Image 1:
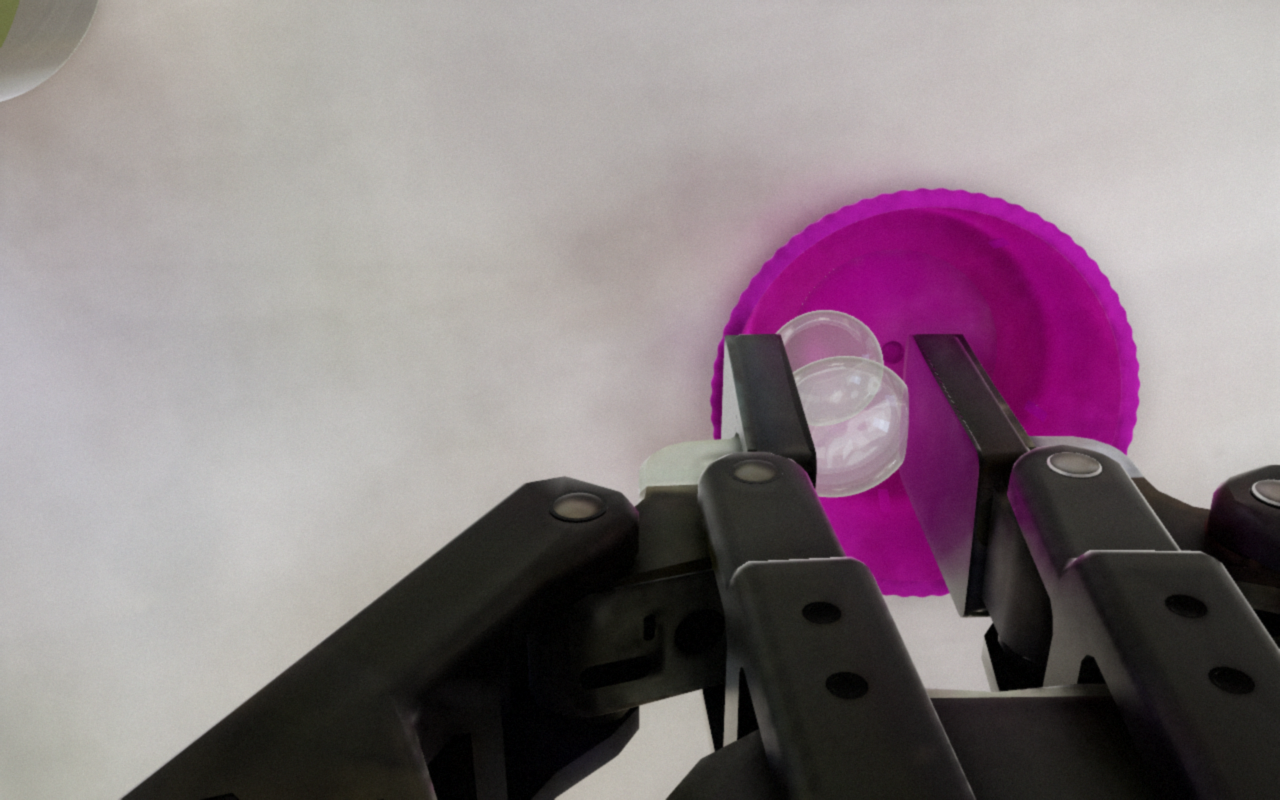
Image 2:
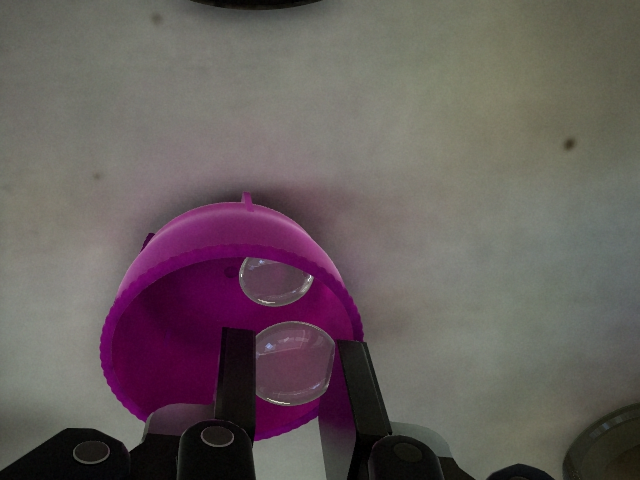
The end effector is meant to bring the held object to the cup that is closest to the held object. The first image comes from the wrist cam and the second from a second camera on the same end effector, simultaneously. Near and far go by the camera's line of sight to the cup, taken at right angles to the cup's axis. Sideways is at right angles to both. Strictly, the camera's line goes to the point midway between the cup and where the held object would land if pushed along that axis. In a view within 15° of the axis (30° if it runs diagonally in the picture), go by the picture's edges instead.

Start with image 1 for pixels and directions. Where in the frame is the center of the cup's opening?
(923, 403)
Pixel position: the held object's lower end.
(835, 419)
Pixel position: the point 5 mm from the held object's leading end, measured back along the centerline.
(841, 436)
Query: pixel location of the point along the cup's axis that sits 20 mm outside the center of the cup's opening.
(947, 444)
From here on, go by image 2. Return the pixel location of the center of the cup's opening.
(235, 356)
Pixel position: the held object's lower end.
(290, 358)
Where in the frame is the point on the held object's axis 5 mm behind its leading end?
(291, 370)
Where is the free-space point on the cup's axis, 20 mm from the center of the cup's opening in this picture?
(238, 423)
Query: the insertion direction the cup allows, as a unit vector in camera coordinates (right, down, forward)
[-0.13, -0.55, 0.82]
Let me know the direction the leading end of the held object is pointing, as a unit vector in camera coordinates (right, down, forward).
[-0.09, -0.38, 0.92]
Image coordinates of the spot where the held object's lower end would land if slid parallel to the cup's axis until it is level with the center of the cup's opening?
(289, 352)
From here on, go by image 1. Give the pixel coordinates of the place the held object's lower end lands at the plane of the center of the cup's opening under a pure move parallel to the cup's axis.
(834, 416)
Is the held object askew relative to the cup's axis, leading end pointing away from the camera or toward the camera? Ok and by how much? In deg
11° toward
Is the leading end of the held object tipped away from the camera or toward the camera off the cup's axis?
Toward
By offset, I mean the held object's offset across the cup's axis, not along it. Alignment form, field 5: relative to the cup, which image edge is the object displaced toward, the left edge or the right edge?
Left edge
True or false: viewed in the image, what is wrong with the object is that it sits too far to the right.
False
